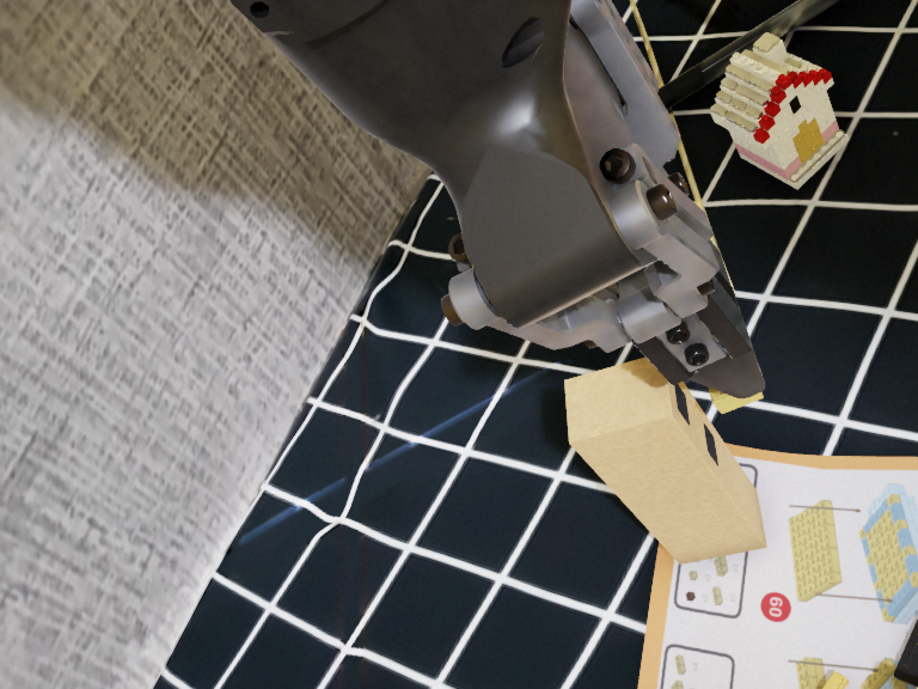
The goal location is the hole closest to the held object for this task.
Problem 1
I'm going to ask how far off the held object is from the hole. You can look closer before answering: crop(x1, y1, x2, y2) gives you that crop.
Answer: crop(630, 370, 750, 490)
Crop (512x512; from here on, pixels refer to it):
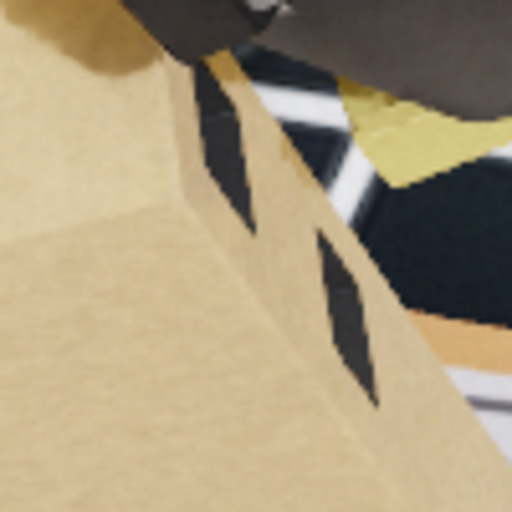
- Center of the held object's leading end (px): x=355, y=110
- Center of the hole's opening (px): x=221, y=138
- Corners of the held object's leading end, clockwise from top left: x=317, y=30, x=368, y=89, x=394, y=190, x=343, y=131
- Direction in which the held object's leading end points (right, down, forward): [-0.83, 0.39, 0.40]

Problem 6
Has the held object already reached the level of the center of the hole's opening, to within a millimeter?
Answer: No
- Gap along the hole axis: 8.5 mm

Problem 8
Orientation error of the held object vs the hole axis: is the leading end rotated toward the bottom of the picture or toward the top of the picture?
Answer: Down

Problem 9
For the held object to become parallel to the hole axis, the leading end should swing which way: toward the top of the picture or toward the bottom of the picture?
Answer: Up
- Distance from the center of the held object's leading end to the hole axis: 0.6 mm
